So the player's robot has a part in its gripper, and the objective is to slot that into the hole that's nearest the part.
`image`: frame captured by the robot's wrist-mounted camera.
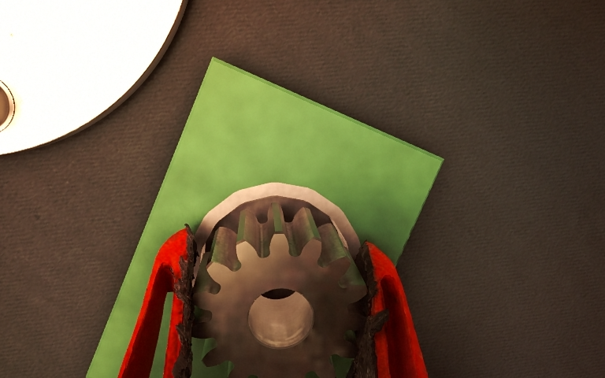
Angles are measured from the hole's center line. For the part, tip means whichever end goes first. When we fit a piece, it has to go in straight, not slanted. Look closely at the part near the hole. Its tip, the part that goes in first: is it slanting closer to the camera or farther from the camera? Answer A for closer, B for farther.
A
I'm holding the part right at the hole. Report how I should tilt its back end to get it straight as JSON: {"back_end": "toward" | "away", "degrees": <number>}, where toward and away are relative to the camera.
{"back_end": "toward", "degrees": 5.0}
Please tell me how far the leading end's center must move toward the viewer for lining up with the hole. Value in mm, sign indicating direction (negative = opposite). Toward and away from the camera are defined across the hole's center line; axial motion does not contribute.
0
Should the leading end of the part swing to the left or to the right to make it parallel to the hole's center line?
left
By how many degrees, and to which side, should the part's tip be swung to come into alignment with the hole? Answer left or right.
1.9 degrees, left
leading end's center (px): (276, 274)
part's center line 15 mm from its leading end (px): (278, 298)
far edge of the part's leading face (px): (288, 340)
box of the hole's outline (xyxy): [199, 196, 350, 341]
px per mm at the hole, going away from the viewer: 3.3
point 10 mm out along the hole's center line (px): (278, 282)
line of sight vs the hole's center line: 18.2 deg
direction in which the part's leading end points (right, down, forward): [-0.09, -0.23, 0.97]
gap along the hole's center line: 3 mm
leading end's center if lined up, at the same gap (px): (276, 273)
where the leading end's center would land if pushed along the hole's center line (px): (276, 271)
